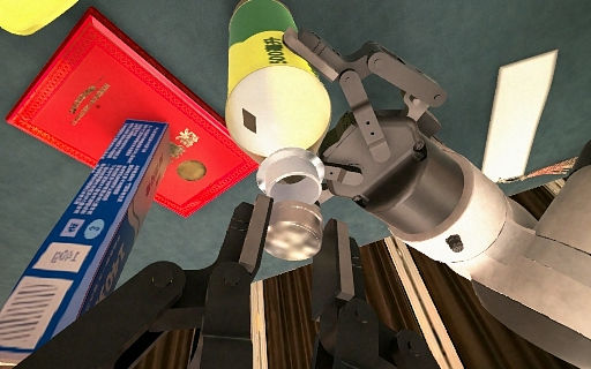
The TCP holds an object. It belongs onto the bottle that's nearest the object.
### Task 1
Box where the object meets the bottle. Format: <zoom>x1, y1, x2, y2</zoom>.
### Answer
<zoom>240, 150, 360, 270</zoom>
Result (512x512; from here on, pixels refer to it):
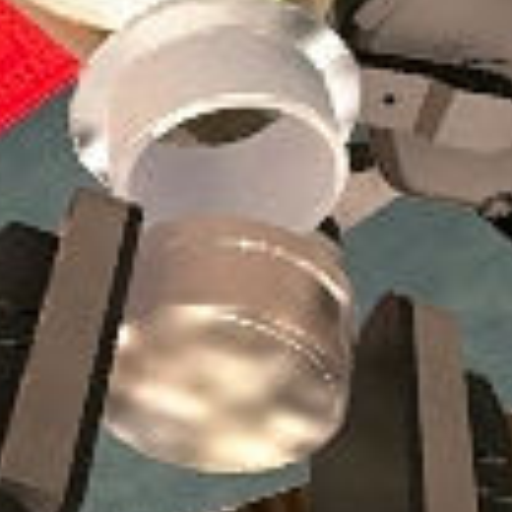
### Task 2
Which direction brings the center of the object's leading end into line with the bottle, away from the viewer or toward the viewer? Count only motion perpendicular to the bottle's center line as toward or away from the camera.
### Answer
toward
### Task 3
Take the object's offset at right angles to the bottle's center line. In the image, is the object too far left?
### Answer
Yes
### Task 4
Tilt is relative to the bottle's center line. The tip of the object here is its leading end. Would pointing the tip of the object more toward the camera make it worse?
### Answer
No
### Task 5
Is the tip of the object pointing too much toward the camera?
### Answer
No
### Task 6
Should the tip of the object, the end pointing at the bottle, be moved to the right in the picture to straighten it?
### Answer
No
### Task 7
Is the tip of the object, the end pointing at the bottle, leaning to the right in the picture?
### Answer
Yes
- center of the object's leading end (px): (225, 306)
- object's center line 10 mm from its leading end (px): (216, 380)
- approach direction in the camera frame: [-0.14, -0.69, 0.71]
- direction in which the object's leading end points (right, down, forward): [0.09, -0.67, 0.74]
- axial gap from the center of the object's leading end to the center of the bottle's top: 5 mm
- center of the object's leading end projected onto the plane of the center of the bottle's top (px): (219, 268)
